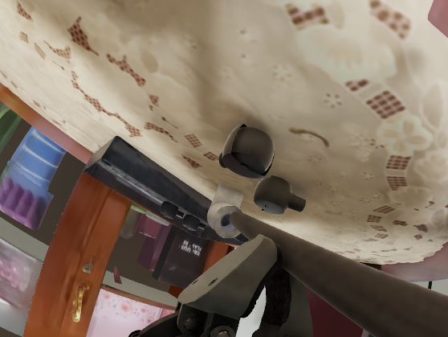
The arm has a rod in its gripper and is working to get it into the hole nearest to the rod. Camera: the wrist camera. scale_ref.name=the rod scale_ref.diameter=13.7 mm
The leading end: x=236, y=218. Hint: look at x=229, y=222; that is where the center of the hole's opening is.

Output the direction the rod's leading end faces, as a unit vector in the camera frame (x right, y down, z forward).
[-0.24, 0.03, 0.97]
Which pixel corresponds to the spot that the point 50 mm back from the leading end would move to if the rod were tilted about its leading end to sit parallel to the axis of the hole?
x=254, y=227
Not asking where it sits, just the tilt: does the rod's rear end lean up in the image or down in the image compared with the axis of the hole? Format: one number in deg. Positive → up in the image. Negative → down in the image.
0
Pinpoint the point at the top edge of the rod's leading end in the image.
x=236, y=211
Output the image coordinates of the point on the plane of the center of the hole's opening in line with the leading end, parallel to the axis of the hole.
x=230, y=215
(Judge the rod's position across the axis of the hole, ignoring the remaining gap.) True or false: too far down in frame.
False
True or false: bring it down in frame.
True
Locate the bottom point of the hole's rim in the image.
x=229, y=230
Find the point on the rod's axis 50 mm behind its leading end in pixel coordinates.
x=250, y=227
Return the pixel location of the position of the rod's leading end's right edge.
x=243, y=218
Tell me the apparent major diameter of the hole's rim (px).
17 px
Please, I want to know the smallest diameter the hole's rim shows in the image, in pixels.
17 px
